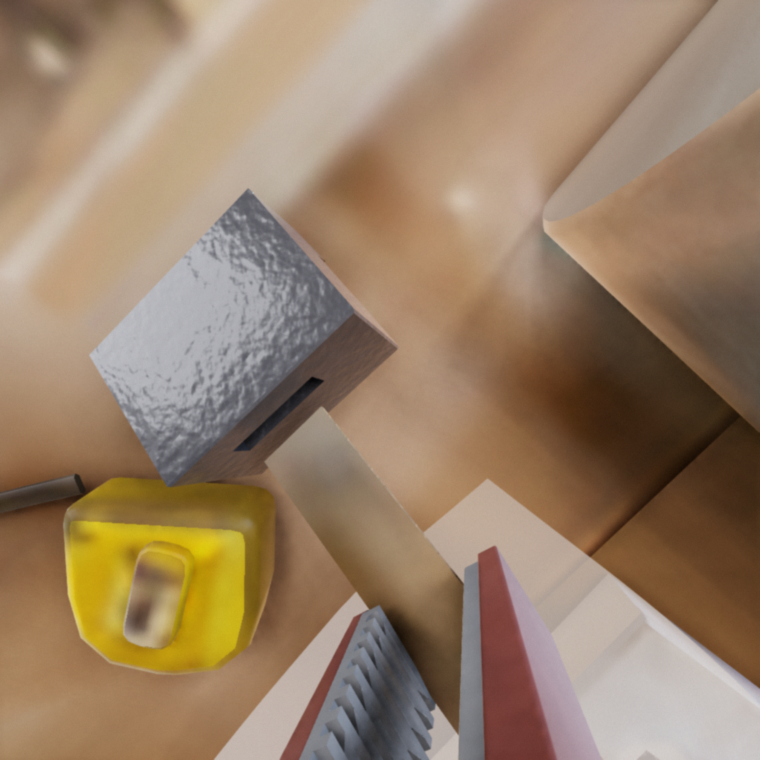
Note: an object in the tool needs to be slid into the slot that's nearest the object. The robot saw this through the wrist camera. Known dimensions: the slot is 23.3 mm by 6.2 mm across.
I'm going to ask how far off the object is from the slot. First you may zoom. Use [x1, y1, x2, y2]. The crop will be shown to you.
[150, 380, 530, 760]
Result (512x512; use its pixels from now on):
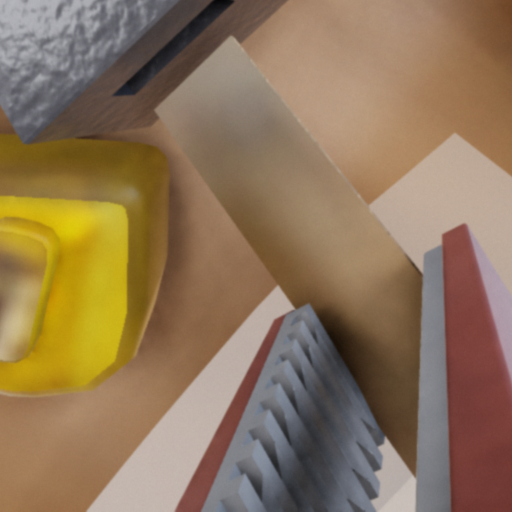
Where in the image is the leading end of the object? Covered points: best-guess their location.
(193, 73)
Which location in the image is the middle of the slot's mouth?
(174, 47)
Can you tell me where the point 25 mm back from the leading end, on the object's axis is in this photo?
(289, 201)
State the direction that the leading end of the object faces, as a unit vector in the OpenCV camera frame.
[-0.63, -0.73, 0.28]
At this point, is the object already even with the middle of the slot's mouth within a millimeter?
no
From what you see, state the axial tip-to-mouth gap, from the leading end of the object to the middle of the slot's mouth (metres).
0.0041
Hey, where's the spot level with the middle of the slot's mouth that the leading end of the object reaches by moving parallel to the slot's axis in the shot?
(179, 54)
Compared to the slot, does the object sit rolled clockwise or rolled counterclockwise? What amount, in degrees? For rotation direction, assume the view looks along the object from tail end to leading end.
2.3° counterclockwise
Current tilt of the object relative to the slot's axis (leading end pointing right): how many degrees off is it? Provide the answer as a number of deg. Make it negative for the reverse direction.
-0.8
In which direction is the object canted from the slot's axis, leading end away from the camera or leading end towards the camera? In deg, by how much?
0.3° towards
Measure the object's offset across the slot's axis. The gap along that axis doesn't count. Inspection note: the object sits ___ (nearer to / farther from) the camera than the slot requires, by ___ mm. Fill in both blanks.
Farther from, 3.6 mm
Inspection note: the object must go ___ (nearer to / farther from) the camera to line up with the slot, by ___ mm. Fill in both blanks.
Nearer to, 3.6 mm
